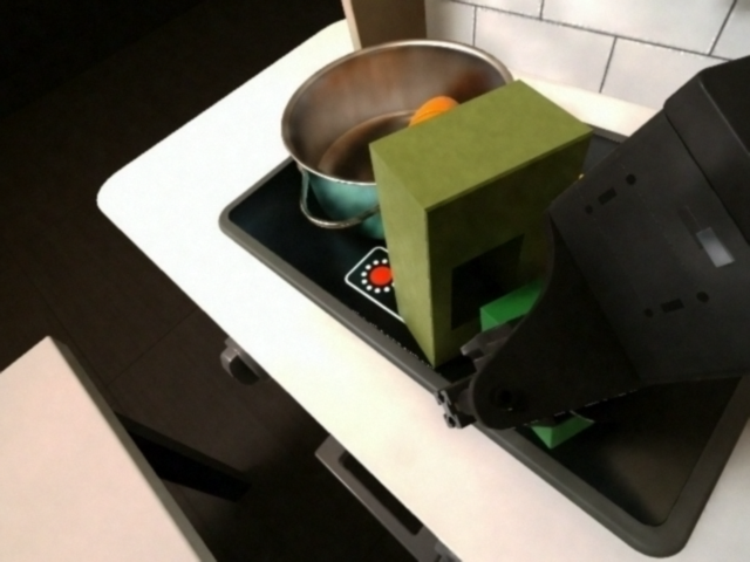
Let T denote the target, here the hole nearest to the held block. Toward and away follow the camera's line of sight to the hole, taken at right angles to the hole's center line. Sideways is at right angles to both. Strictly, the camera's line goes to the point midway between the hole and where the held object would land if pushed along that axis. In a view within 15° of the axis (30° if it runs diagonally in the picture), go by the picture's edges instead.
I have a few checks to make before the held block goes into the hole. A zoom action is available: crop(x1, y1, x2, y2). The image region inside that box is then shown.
crop(370, 180, 640, 450)
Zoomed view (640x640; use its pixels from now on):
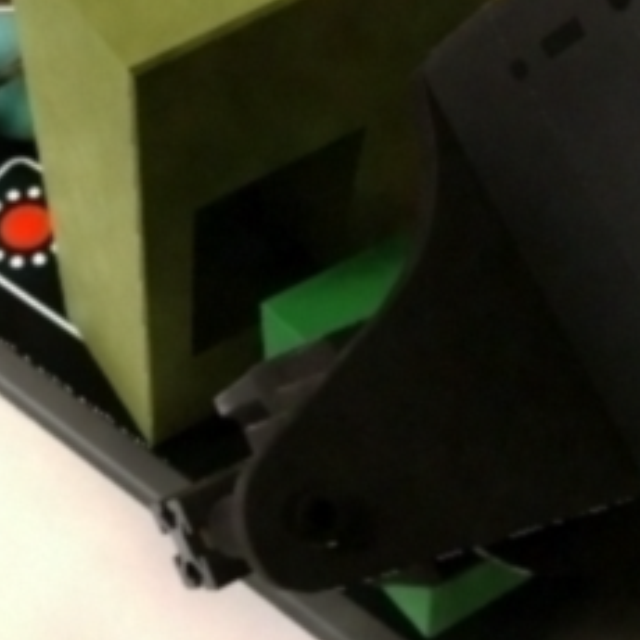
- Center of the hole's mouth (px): (271, 251)
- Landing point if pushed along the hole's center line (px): (288, 301)
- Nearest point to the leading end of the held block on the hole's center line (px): (320, 310)
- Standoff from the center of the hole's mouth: 12.1 mm
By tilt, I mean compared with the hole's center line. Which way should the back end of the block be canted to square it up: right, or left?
It should be canted left.
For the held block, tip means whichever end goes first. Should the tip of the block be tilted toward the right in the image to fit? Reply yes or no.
yes
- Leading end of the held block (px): (333, 355)
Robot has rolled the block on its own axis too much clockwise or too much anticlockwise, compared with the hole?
clockwise
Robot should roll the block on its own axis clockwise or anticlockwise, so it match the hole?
anticlockwise
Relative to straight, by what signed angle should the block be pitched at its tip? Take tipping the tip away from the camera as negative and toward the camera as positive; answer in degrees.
+14°
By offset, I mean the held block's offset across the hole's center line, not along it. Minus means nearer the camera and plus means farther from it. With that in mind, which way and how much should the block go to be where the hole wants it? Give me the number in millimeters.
-18.8 mm
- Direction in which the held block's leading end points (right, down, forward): [-0.41, -0.50, 0.76]
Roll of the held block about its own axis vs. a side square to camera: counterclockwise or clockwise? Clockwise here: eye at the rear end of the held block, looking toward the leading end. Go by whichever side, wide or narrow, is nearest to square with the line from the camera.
Clockwise
